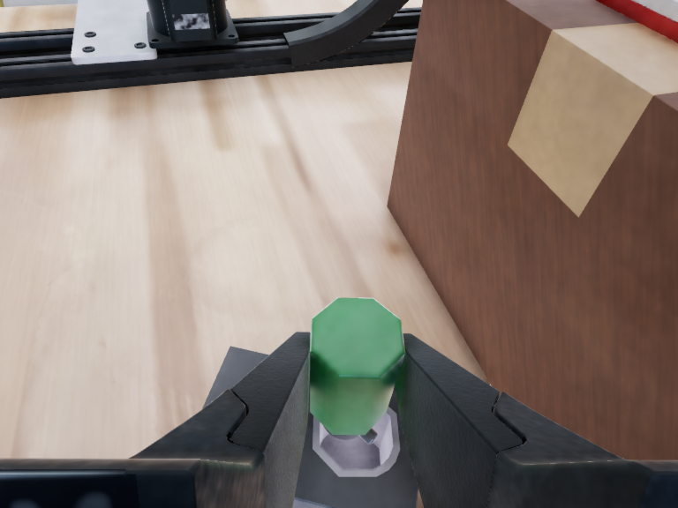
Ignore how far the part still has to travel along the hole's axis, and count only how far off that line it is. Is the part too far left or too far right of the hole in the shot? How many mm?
Left, 3.9 mm
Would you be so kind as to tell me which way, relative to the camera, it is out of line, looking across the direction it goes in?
Away from the camera
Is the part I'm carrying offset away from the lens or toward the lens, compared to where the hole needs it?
It's offset away from the lens.
